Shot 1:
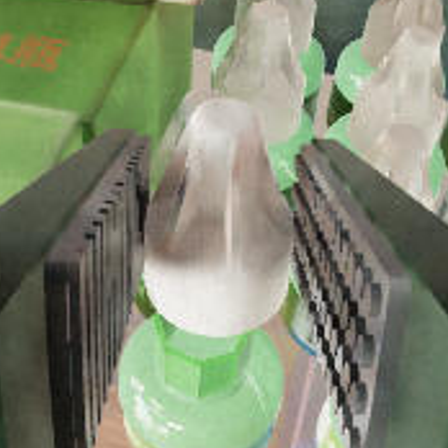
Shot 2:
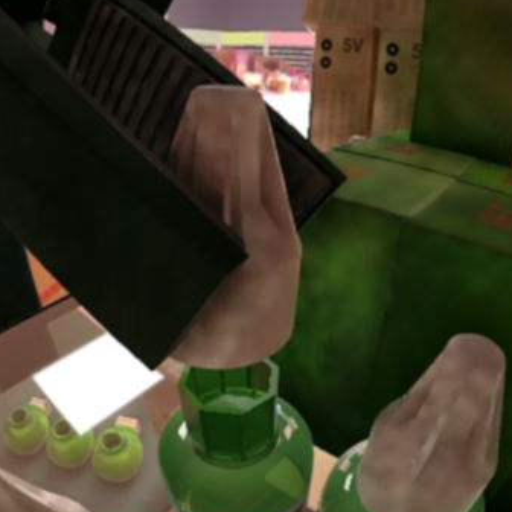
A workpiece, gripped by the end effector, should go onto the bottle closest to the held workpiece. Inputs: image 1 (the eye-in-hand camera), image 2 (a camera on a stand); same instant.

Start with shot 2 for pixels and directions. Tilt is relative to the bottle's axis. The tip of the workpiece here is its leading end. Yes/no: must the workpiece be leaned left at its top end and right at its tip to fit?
yes

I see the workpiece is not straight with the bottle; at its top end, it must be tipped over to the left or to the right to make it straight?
It must be tipped to the left.

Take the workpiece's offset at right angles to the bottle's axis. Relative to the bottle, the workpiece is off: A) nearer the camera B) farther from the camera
A

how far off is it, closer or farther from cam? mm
closer, 2 mm

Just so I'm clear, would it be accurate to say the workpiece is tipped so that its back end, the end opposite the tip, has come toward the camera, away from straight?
Yes

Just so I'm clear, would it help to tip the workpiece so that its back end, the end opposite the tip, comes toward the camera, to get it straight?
No
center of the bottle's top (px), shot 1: (203, 321)
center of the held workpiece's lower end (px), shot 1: (216, 277)
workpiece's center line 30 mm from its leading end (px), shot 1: (223, 159)
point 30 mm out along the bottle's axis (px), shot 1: (208, 232)
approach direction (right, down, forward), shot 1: [-0.08, 0.61, 0.79]
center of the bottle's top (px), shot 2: (228, 376)
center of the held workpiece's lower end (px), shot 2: (218, 317)
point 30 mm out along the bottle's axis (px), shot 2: (220, 244)
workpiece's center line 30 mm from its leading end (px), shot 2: (223, 149)
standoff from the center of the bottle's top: 16 mm
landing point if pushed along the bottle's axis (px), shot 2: (223, 382)
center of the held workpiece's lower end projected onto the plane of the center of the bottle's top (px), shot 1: (213, 321)

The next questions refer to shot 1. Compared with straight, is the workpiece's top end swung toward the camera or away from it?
The top end is swung away from the camera.

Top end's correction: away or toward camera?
toward

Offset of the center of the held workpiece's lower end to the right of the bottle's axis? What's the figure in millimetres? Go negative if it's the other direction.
2

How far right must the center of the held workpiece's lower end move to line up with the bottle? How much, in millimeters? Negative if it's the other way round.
-2
